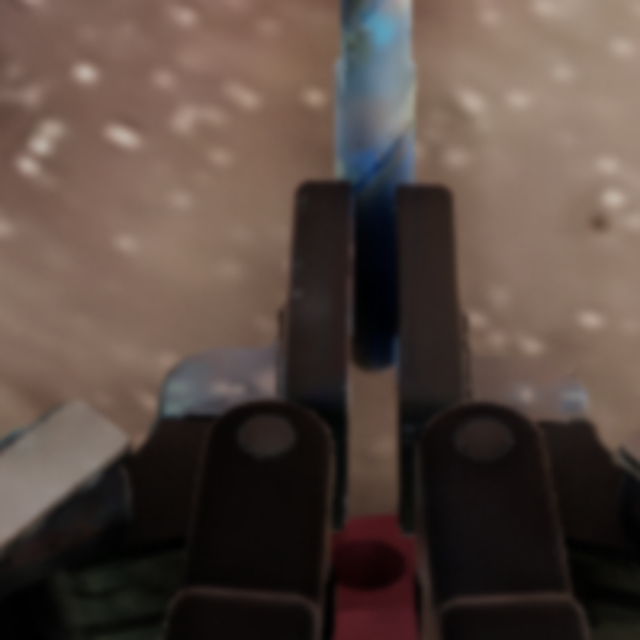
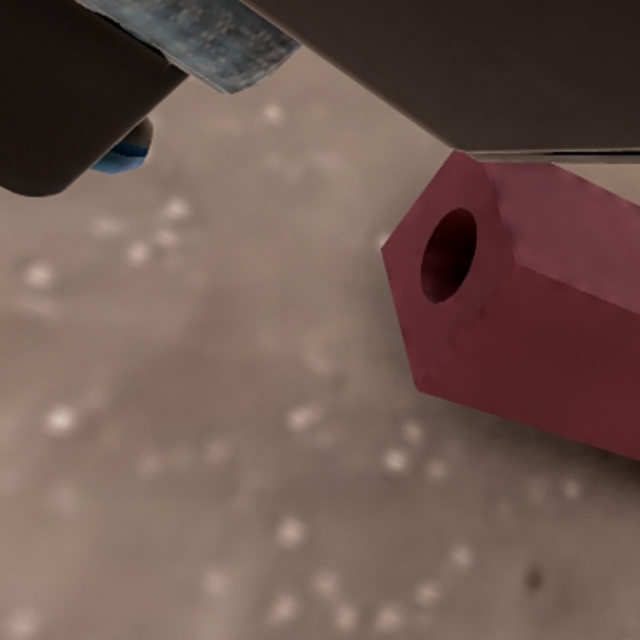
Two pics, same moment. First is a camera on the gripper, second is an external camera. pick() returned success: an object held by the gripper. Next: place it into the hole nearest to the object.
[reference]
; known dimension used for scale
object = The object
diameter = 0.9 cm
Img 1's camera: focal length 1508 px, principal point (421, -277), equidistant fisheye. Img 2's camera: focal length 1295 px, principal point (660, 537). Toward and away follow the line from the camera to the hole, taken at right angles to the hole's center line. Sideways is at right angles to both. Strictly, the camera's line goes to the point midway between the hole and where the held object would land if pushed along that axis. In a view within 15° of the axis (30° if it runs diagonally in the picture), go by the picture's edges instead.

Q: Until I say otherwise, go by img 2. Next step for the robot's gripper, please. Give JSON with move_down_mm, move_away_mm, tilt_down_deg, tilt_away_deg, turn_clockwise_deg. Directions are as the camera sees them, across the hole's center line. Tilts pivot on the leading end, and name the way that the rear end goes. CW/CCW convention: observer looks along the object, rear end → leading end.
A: {"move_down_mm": -1.0, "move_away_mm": -1.7, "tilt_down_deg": -1, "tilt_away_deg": 0, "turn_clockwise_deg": 0}
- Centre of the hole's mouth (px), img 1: (366, 564)
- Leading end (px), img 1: (373, 364)
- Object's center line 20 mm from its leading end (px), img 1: (374, 226)
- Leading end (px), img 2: (143, 144)
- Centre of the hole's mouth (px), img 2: (448, 255)
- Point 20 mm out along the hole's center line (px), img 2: (279, 187)
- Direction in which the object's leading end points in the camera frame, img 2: [0.74, 0.18, 0.65]
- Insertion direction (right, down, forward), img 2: [0.73, 0.19, 0.66]
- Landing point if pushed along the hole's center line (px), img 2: (437, 261)
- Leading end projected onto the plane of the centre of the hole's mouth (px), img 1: (371, 555)
